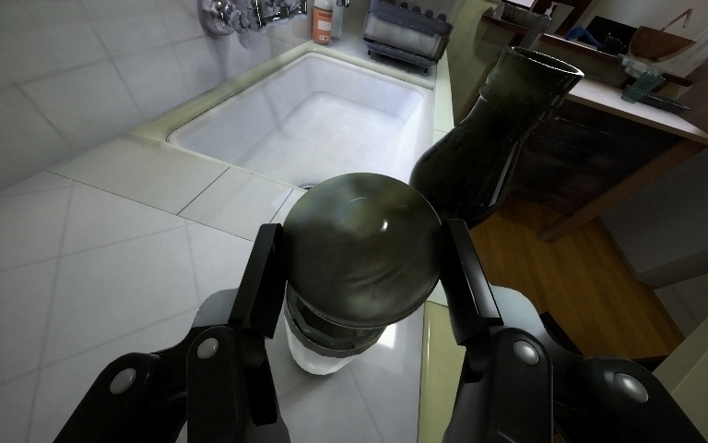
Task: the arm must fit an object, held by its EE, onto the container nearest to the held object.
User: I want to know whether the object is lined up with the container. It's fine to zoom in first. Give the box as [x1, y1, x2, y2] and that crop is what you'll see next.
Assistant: [260, 130, 500, 370]
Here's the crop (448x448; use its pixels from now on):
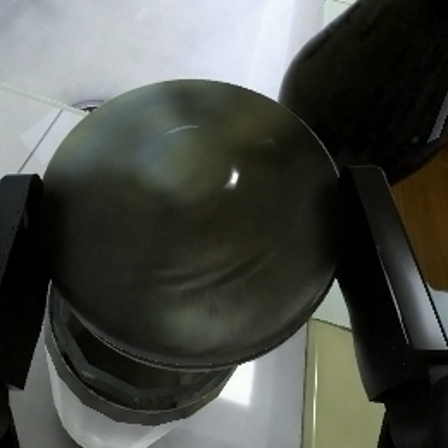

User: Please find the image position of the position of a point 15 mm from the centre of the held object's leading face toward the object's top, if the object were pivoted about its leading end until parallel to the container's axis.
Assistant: (205, 178)

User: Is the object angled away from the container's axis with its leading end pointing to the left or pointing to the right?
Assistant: right

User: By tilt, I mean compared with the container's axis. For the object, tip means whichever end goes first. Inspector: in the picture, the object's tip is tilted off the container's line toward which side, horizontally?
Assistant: Right

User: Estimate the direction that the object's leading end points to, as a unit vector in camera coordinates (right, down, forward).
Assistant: [0.05, 0.54, 0.84]

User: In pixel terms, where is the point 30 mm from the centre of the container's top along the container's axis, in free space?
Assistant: (176, 235)

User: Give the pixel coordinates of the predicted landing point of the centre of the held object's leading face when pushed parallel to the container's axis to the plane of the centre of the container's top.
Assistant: (165, 276)

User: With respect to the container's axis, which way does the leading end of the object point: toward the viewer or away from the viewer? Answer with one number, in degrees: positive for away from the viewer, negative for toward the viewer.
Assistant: 11

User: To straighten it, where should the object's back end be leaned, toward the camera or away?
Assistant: It should be leaned away from the camera.

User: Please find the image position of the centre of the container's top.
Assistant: (157, 284)

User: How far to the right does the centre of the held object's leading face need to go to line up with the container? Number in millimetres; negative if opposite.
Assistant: -1.3

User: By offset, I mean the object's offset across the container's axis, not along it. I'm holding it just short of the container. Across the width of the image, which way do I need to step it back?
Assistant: To the left.

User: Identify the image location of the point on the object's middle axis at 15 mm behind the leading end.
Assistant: (188, 184)

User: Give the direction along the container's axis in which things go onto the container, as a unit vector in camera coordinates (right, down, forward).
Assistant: [-0.19, 0.62, 0.76]

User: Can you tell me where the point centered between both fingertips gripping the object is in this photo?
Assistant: (190, 174)

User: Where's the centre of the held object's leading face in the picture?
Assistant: (189, 216)

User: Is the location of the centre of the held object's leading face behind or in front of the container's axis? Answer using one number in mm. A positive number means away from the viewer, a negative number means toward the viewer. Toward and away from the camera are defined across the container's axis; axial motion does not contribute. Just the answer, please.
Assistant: 3.3

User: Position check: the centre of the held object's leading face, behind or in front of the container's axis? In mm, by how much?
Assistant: 3.3 mm behind

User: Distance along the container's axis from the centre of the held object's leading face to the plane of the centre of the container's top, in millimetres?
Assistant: 35.0 mm
